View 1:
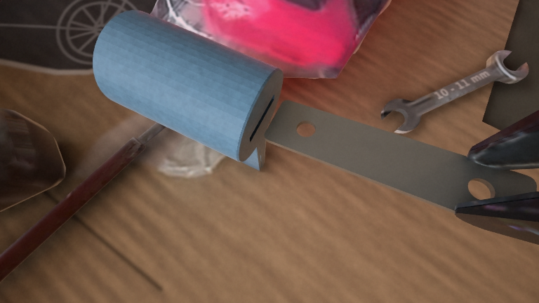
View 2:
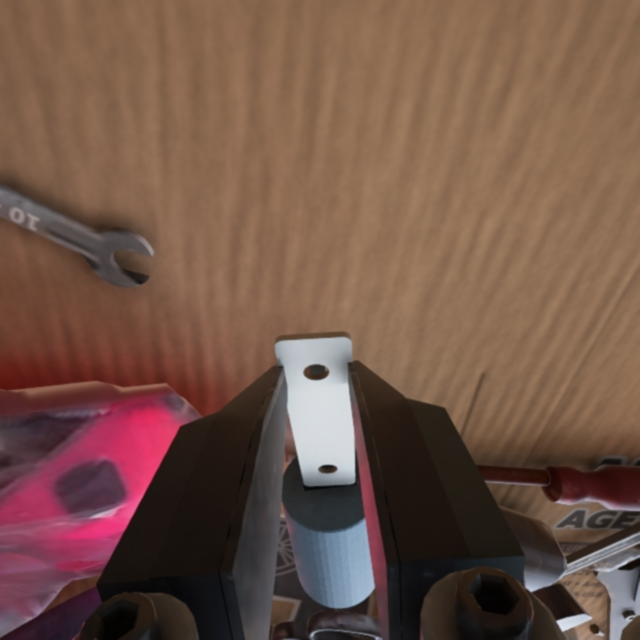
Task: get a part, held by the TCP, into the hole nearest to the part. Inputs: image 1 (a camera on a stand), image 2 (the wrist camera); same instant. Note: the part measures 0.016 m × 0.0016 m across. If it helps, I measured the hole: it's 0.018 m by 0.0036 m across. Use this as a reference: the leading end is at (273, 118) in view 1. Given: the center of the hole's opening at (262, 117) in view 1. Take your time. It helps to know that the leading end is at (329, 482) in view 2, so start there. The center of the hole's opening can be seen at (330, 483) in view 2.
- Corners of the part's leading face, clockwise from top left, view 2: (304, 481), (354, 479), (355, 484), (304, 486)
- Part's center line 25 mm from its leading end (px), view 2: (324, 442)
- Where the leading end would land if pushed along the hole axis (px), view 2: (330, 490)
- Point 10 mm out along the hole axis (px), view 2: (327, 463)
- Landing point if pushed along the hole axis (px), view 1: (262, 113)
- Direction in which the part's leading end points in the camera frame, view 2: [0.07, 0.70, 0.71]
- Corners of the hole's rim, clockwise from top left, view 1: (274, 93), (274, 99), (250, 142), (249, 138)
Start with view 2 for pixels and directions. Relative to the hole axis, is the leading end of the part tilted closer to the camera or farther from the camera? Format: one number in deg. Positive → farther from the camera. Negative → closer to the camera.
11
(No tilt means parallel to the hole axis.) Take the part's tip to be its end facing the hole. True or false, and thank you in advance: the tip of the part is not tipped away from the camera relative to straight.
False
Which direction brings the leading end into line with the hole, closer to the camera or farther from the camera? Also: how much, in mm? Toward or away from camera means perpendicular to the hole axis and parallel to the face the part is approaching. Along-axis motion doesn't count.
2.7 mm farther
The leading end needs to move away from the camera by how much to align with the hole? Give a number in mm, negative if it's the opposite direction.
2.7
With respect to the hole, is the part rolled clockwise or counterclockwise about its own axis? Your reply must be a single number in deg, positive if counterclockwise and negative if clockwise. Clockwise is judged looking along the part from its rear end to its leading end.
-4
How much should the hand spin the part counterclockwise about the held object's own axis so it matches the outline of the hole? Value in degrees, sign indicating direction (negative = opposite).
4
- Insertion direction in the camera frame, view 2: [0.08, 0.82, 0.57]
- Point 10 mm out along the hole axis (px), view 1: (290, 130)
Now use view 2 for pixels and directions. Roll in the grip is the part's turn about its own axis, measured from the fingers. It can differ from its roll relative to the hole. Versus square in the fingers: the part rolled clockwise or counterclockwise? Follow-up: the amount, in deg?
1° clockwise
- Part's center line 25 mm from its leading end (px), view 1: (351, 145)
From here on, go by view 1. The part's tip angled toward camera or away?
away
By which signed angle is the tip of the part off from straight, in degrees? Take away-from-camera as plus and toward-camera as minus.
+9°
